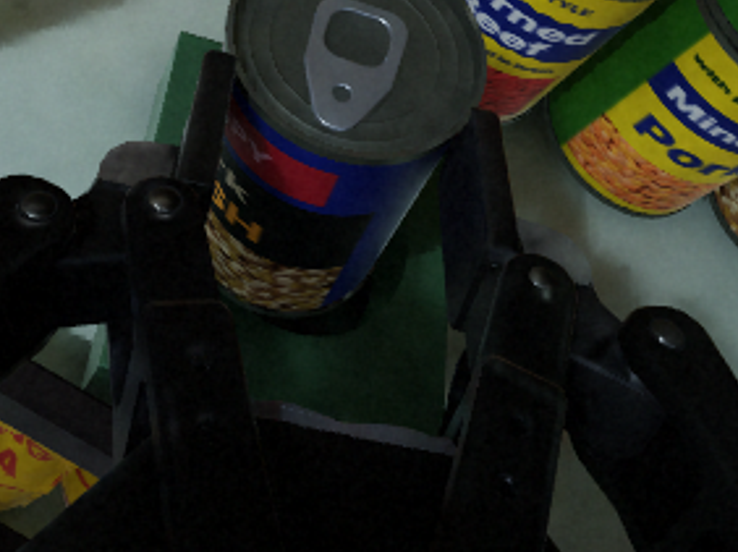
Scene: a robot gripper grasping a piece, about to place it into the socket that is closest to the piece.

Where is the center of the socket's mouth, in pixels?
(310, 226)
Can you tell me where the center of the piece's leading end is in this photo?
(284, 214)
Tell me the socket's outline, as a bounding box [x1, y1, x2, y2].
[207, 128, 407, 336]
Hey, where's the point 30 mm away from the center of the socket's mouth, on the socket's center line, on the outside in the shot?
(348, 184)
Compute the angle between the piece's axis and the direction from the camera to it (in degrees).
27
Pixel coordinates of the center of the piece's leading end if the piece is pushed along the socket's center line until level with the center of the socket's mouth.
(278, 221)
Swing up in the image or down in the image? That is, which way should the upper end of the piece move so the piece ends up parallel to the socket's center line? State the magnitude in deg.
4° down
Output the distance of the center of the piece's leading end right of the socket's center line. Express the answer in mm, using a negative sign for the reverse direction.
-8.7
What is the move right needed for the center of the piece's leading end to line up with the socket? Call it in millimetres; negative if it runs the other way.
8.7
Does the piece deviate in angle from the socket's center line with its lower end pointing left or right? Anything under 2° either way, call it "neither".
right
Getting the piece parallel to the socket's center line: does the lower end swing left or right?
left
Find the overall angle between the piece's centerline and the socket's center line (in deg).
8
